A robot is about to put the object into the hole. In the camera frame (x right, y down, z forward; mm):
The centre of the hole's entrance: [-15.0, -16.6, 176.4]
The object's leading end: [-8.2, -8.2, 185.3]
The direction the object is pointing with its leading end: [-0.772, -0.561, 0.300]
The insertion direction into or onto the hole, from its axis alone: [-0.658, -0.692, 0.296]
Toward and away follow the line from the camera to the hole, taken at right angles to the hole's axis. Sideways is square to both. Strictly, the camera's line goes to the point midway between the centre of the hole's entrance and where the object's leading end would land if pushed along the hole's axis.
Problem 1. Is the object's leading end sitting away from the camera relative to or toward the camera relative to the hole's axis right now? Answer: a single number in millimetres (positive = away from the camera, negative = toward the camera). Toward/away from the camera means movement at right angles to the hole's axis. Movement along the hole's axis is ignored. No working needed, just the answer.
+12

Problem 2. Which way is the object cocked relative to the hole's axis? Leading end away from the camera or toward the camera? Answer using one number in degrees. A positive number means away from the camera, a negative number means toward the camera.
+1

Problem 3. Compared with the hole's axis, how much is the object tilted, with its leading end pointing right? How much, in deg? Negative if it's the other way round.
-10
